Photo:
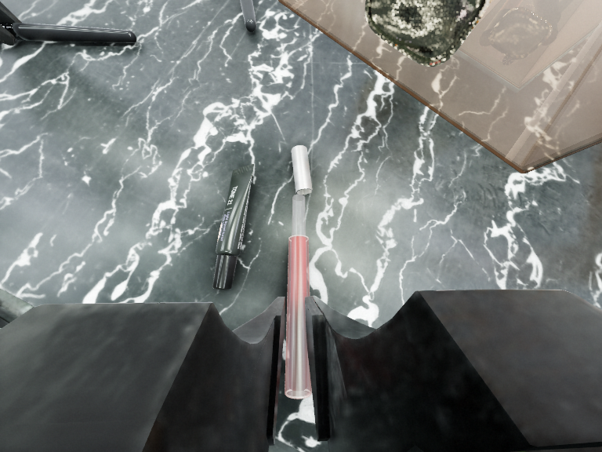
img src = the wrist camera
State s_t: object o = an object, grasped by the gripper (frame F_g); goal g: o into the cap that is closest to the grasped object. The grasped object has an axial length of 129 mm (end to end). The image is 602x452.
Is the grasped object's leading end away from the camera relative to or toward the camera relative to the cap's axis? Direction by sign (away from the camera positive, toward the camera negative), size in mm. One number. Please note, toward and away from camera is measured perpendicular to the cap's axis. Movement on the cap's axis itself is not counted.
1.4
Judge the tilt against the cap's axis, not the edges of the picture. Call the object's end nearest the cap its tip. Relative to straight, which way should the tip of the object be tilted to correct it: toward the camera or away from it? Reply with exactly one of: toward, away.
toward
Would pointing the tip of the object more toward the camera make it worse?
No
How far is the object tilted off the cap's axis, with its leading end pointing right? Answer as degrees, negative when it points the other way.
5
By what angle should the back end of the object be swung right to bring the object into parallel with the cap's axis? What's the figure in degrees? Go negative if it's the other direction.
5
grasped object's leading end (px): [298, 197]
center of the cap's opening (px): [304, 191]
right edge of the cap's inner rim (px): [311, 191]
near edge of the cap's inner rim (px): [303, 189]
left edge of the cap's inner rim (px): [297, 192]
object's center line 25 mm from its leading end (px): [298, 224]
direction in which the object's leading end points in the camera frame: [0.00, -0.90, 0.43]
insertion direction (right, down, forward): [-0.11, -0.97, 0.21]
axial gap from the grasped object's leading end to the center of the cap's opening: 4.0 mm
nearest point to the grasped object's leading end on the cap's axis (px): [304, 196]
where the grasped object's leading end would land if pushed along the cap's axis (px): [298, 193]
